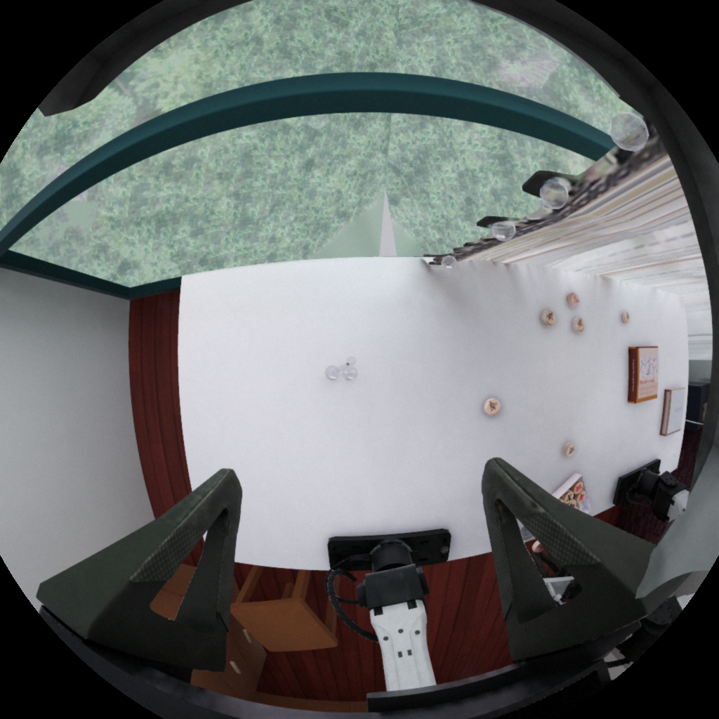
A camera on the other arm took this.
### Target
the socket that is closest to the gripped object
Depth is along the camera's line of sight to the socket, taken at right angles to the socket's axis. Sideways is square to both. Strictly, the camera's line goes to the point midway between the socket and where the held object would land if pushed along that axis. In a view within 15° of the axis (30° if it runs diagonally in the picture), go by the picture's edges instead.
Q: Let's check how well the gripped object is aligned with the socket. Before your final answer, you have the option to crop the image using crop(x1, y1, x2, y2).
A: crop(470, 500, 570, 600)
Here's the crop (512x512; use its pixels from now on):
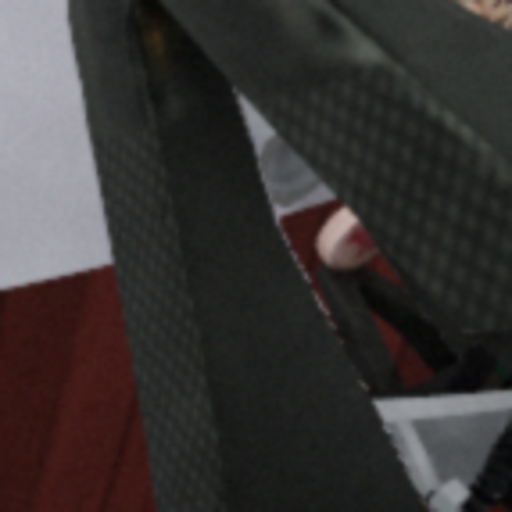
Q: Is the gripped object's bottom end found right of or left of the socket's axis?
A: Left
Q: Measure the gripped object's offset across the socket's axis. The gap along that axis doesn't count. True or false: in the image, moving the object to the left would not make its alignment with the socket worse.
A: False
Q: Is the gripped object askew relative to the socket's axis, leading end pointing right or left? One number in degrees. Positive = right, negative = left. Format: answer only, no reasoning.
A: 5
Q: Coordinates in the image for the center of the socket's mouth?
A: (302,157)
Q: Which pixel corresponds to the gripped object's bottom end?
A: (349,225)
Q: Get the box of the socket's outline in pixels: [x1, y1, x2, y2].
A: [267, 122, 337, 191]
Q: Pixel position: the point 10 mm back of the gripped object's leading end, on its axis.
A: (363,243)
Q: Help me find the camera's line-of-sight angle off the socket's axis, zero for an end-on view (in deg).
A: 49
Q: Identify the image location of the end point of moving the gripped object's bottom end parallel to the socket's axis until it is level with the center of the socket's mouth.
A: (287,161)
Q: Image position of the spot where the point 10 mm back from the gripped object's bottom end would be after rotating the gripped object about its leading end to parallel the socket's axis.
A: (365,240)
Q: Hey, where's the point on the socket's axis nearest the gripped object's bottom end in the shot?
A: (365,219)
